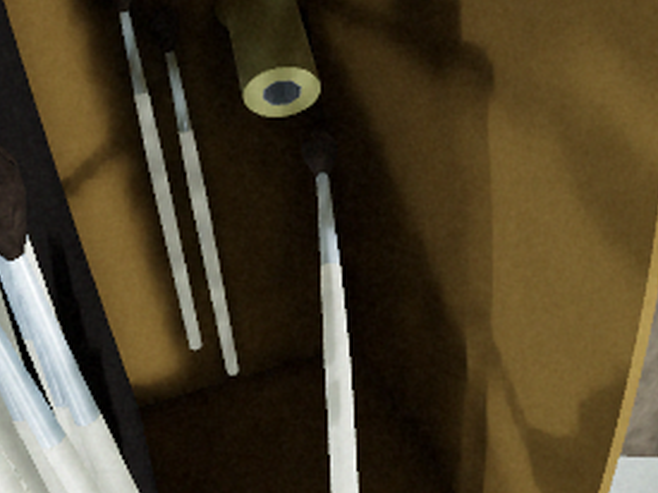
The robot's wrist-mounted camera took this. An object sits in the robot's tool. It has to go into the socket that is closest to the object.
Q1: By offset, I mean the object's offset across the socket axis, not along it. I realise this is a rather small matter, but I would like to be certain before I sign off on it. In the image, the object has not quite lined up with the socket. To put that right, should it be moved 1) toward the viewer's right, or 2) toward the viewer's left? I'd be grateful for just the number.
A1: 2
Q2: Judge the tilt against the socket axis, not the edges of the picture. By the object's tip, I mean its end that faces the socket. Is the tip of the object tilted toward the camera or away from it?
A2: away
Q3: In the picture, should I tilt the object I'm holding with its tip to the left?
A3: Yes
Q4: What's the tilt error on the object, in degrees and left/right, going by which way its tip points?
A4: 6° right
